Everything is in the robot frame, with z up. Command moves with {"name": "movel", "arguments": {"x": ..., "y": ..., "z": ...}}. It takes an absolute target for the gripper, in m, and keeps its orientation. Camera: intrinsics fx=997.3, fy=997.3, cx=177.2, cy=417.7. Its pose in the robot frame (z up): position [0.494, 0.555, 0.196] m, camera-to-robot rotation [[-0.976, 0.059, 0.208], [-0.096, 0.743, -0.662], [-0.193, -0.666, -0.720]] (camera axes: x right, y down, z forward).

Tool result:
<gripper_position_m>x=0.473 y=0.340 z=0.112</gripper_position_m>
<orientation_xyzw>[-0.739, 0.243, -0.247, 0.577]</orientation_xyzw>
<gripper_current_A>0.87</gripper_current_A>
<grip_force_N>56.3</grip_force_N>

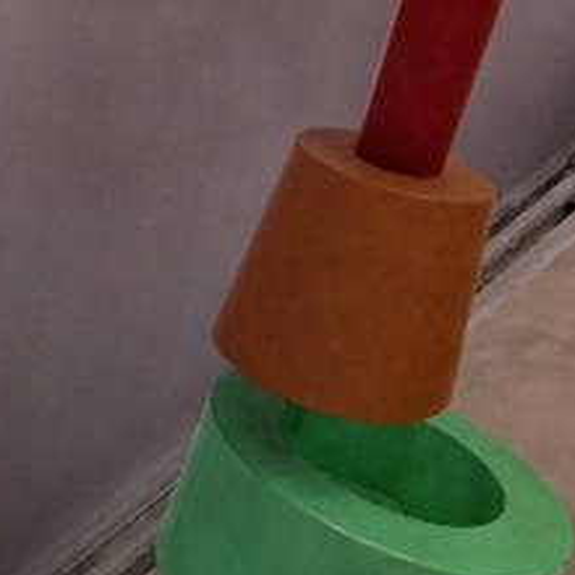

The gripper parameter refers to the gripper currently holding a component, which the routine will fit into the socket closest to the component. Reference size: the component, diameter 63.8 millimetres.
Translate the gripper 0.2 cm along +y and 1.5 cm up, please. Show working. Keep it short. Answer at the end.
Now at x=0.473 y=0.340 z=0.112
Move by x=0.000 y=0.002 z=0.015
x: 0.473 + 0.000 = 0.473
y: 0.340 + 0.002 = 0.342
z: 0.112 + 0.015 = 0.127
So: {"name": "movel", "arguments": {"x": 0.473, "y": 0.342, "z": 0.127}}
